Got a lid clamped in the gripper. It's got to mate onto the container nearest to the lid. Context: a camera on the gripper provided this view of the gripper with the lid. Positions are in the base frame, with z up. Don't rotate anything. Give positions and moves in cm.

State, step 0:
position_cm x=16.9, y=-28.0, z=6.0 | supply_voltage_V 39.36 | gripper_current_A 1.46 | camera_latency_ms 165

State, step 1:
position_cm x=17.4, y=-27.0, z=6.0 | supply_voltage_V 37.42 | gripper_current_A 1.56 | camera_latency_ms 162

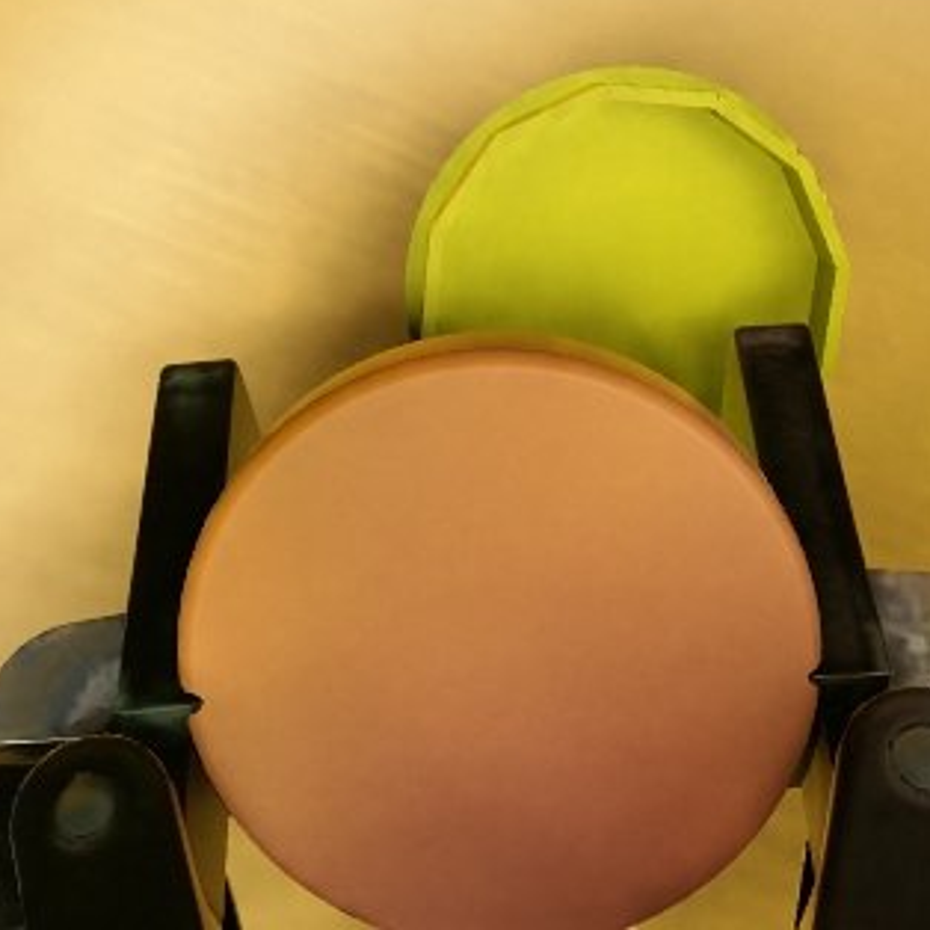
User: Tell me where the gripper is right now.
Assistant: x=17.4, y=-27.0, z=6.0

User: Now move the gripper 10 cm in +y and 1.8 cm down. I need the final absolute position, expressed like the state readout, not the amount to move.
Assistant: x=17.4, y=-17.0, z=4.2

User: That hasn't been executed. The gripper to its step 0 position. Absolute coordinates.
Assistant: x=16.9, y=-28.0, z=6.0
